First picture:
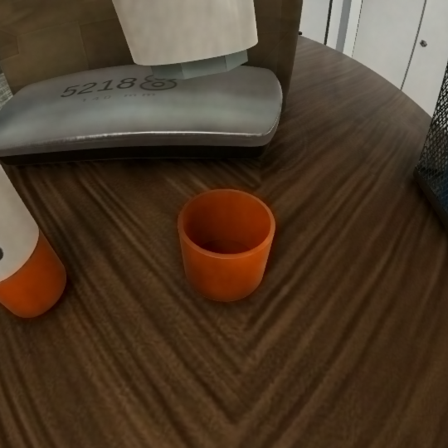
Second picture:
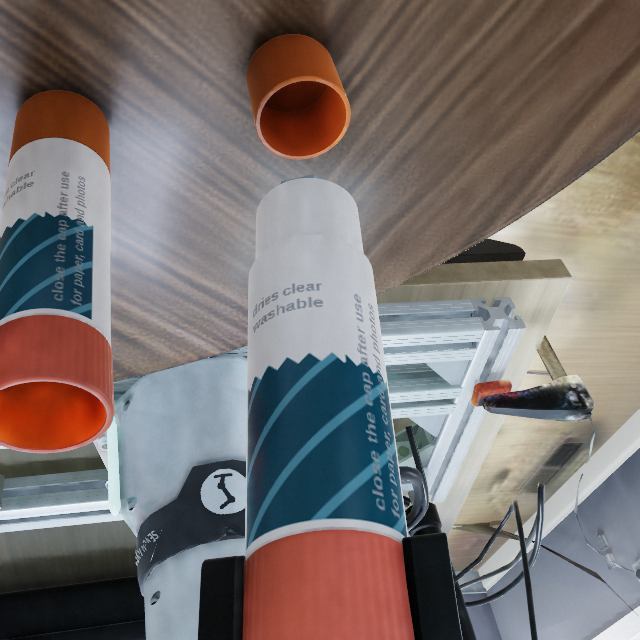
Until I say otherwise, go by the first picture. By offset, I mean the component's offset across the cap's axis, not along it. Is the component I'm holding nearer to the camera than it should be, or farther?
It's farther than it should be.

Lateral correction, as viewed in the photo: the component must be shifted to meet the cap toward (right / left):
Right

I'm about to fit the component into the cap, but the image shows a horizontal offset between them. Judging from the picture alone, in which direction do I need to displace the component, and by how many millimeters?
Right, 5.9 mm.

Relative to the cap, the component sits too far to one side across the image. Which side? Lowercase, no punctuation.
left

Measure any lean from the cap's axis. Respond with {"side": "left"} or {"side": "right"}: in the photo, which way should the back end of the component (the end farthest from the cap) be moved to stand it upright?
{"side": "right"}
